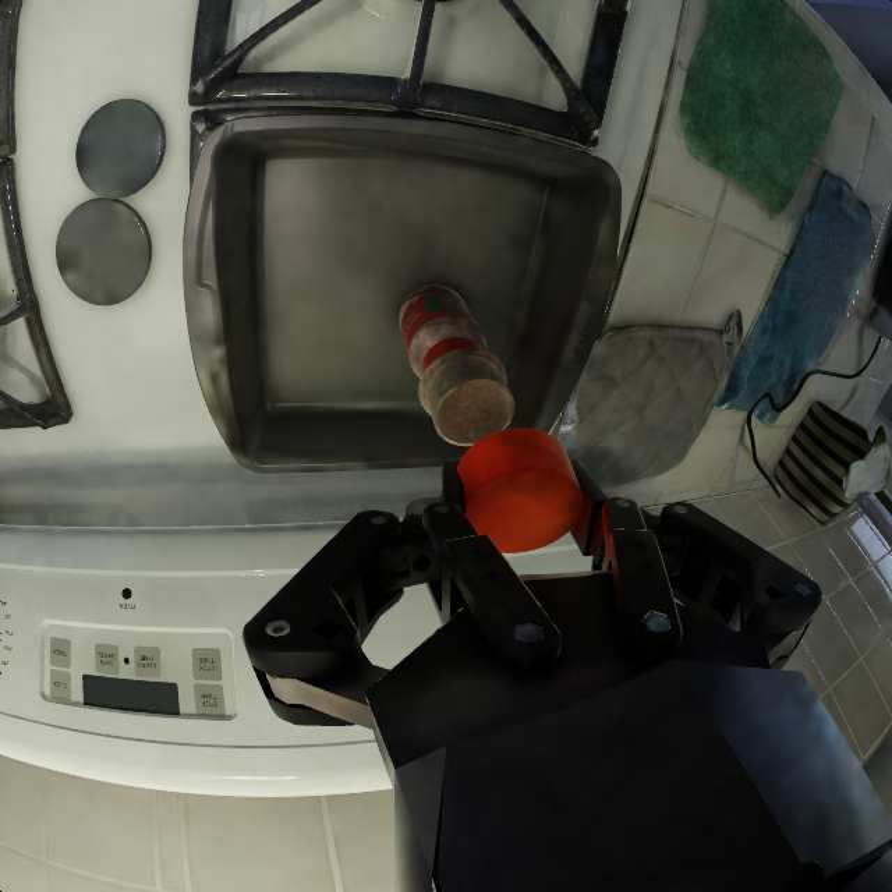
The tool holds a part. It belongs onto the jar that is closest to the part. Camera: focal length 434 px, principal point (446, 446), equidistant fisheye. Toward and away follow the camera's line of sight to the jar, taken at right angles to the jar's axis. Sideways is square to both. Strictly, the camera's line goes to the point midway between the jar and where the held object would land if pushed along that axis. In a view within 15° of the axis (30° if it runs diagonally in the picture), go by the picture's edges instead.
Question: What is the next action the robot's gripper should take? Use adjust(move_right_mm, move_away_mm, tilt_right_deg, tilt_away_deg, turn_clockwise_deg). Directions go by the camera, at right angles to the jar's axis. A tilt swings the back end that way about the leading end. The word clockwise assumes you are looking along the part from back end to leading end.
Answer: adjust(-4.3, 3.7, 8, 5, 0)
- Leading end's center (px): (512, 472)
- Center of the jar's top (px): (475, 414)
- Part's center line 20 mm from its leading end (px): (522, 512)
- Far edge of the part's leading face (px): (526, 506)
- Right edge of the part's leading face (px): (567, 454)
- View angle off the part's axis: 45°
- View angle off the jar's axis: 41°
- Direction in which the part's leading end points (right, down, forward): [-0.05, -0.65, 0.76]
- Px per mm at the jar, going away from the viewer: 1.7
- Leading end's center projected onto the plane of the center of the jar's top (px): (481, 405)
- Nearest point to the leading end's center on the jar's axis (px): (505, 482)
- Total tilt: 9°
